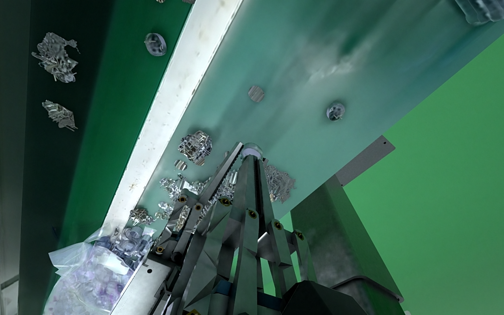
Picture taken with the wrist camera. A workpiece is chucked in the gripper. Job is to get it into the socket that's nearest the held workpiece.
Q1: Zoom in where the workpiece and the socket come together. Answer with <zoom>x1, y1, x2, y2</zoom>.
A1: <zoom>200, 110, 300, 210</zoom>
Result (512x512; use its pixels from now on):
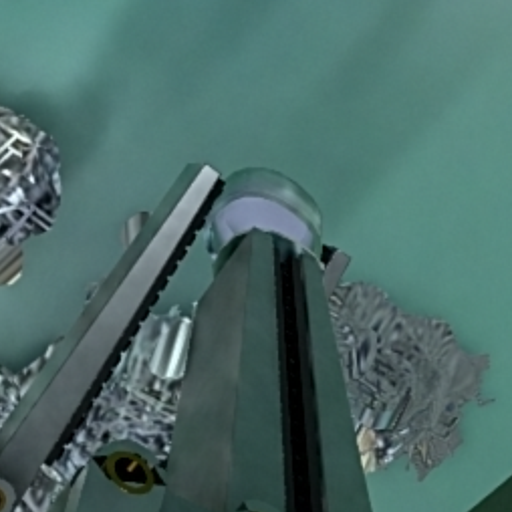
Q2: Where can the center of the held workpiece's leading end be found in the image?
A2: (268, 274)
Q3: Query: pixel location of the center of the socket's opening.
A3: (262, 242)
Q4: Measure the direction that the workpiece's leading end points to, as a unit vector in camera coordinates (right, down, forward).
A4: [-0.02, -0.50, 0.87]
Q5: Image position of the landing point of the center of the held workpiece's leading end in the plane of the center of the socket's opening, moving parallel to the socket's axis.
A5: (271, 243)
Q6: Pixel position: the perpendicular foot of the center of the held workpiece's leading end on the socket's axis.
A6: (258, 273)
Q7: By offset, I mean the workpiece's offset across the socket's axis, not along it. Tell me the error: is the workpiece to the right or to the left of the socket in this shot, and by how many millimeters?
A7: To the right, 2.1 millimeters
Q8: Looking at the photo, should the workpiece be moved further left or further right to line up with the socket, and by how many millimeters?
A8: Further left, 2.1 mm
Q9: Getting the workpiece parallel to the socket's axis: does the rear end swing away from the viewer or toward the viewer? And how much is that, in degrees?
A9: Away, 1.6°
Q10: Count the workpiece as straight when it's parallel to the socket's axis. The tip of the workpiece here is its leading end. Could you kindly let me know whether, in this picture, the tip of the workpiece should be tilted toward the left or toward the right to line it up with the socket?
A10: The tip should be tilted toward the right.
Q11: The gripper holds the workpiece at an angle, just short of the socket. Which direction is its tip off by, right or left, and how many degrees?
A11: Left, 4.0 degrees
